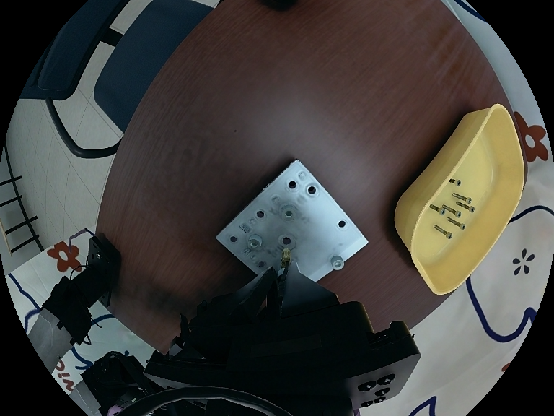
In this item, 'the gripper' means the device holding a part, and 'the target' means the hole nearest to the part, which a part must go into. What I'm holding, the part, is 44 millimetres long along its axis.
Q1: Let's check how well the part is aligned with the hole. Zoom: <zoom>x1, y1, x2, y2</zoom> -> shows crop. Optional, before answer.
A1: <zoom>240, 210, 340, 310</zoom>
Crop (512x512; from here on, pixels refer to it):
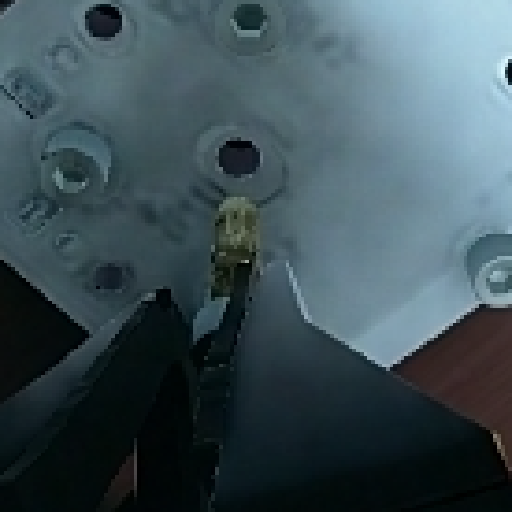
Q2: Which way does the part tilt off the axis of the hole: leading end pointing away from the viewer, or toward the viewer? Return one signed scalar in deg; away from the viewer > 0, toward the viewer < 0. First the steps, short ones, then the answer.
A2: Leading end at (236, 212)
20 mm back along its center line: (235, 272)
If it were straight, that would be at (233, 273)
The difference has a component of 0.9 px toward the viewer
At about 5.0 px/mm, that's 0.9 / 5.0 = 0.2 mm
Its tail end leans asin(0.2 / 20) = 1° that way, so its leading end points away from the viewer
Final answer: 1
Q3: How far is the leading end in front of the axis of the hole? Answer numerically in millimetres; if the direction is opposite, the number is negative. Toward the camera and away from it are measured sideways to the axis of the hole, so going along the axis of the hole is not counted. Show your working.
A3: Leading end at (236, 212), hole at (238, 159)
Gap along the axis ≈ 9.4 mm
Pushed straight in, it lands at (237, 187)
Its miss has a component of 28.2 px away from the viewer
Scale that way ≈ 4.65 px/mm
Offset = 28.2 / 4.65 = 6.1 mm
Final answer: -6.1
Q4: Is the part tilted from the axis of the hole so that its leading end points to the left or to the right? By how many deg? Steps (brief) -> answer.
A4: Leading end at (236, 212)
20 mm back along its center line: (235, 272)
If it were straight, that would be at (233, 273)
The difference has a component of 1.6 px to the right
At about 6.11 px/mm, that's 1.6 / 6.11 = 0.3 mm
Its tail end leans asin(0.3 / 20) = 1° that way, so its leading end points to the left
Final answer: Left, 1°
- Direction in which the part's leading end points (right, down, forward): [0.05, -0.30, 0.95]
